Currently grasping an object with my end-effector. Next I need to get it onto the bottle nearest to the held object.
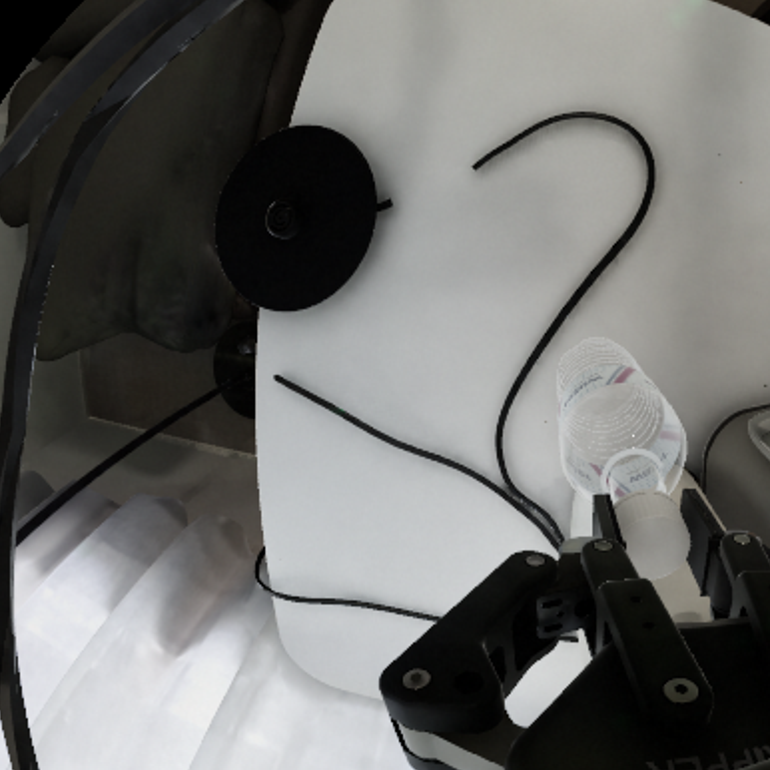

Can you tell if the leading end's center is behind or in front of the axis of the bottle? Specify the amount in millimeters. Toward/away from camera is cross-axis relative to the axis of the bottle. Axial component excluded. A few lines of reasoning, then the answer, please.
Leading end at (643, 521), bottle at (640, 498)
Gap along the axis ≈ 19.2 mm
Pushed straight on, it lands at (635, 496)
Its miss has a component of 3.4 px toward the viewer
Scale that way ≈ 2.11 px/mm
Offset = 3.4 / 2.11 = 1.6 mm
So: In front, 1.6 mm
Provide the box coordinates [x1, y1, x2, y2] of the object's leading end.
[606, 489, 679, 552]
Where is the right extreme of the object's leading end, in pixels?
(678, 509)
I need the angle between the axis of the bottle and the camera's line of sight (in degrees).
32 deg
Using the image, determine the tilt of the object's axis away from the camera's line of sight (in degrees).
34 deg
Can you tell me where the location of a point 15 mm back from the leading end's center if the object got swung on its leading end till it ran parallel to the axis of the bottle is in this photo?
(651, 545)
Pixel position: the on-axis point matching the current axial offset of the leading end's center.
(648, 523)
